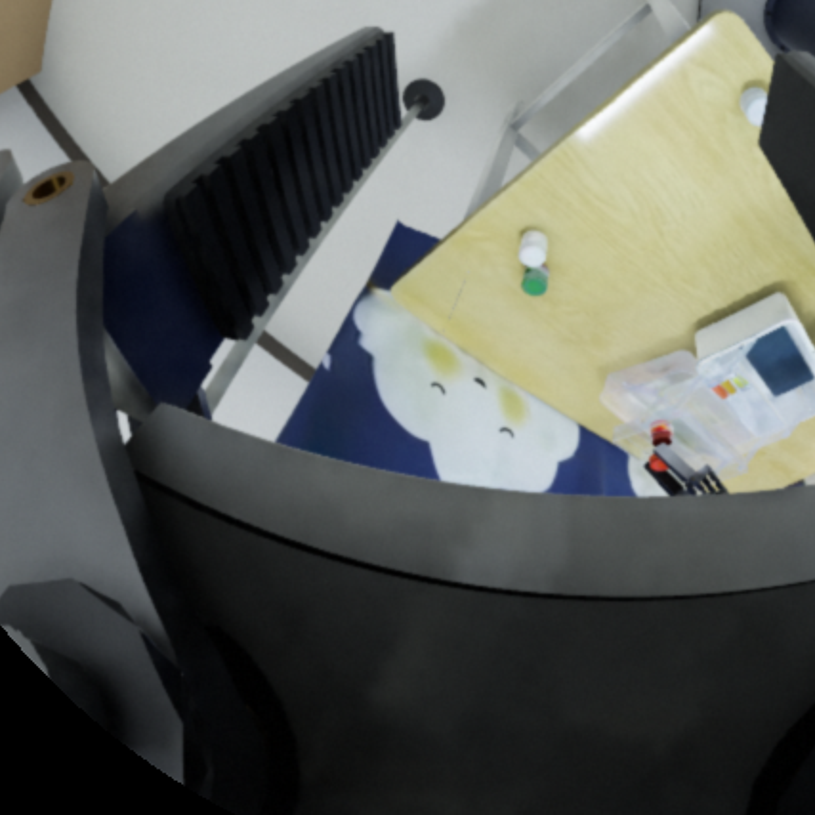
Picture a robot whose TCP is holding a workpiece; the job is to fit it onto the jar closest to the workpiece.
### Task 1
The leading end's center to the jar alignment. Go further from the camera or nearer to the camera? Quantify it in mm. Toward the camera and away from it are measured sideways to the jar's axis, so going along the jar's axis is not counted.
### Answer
Hard to tell from this view: probably between 27.0 mm nearer and 4.0 mm nearer. I'd look again from closer, or from another side.
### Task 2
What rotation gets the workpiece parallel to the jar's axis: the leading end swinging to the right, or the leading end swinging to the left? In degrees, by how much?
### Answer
Right, 1°
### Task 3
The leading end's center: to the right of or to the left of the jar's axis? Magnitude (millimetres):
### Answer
Unclear from this view: probably between 13.0 mm left and 1.0 mm left. I'd look again from closer, or from another side.
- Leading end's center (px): (660, 458)
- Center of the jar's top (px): (662, 442)
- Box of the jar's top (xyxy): [652, 437, 672, 447]
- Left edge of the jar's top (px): (651, 443)
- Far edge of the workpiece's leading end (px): (661, 464)
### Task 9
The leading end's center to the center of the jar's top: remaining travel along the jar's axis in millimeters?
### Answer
Unclear from this far: roughly 0 to 75 mm. A closer look would settle it.
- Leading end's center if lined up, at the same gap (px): (662, 453)
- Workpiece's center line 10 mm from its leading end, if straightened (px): (661, 464)
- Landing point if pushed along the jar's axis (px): (659, 447)
